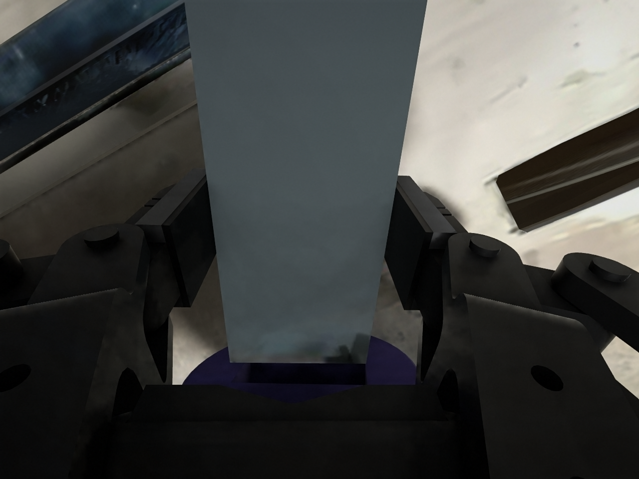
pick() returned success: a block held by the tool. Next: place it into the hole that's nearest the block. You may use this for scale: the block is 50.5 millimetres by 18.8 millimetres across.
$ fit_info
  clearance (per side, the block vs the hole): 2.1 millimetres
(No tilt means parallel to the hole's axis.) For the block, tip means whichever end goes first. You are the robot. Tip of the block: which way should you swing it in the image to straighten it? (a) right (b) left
a

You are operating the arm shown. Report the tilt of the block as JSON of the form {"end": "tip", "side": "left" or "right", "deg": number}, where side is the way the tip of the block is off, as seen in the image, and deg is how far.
{"end": "tip", "side": "left", "deg": 3}

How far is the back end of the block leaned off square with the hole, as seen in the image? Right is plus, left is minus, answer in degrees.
3°

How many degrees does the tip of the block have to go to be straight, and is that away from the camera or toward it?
23°, toward the camera

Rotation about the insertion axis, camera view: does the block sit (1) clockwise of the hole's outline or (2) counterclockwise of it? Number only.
2

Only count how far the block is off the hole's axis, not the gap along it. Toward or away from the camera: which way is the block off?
Toward the camera

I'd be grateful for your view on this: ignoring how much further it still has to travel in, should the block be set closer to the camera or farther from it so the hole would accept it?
farther
